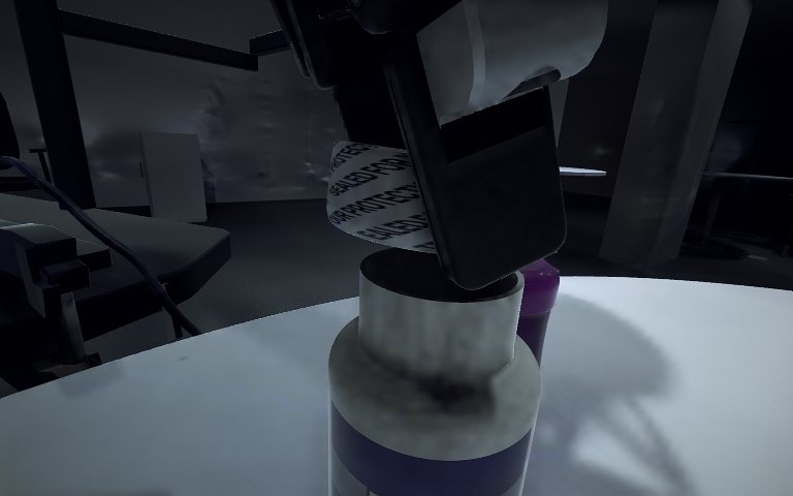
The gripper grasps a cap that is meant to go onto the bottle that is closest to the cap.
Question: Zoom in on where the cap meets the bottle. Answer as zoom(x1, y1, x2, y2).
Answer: zoom(240, 50, 600, 410)
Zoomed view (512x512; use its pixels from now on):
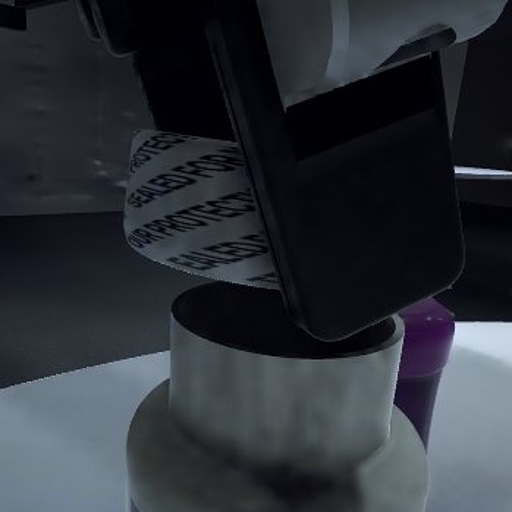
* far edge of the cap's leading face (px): (254, 234)
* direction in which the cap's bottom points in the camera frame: [-0.15, 0.95, 0.26]
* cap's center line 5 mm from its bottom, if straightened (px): (251, 222)
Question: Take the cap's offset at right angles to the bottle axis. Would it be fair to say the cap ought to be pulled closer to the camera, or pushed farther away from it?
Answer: pulled
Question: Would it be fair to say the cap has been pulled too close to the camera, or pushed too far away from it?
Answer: pushed
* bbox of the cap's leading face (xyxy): [123, 227, 376, 294]
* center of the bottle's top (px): (285, 309)
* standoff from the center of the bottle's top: 6 mm
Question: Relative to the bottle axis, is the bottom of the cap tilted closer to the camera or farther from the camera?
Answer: closer
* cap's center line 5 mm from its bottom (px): (255, 223)
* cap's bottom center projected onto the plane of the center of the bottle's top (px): (247, 293)
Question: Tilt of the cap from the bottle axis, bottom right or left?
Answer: left
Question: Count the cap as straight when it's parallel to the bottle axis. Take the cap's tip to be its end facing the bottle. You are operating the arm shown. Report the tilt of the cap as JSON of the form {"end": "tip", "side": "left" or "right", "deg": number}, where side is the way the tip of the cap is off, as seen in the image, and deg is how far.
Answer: {"end": "tip", "side": "left", "deg": 6}
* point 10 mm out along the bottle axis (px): (290, 243)
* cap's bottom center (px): (249, 254)
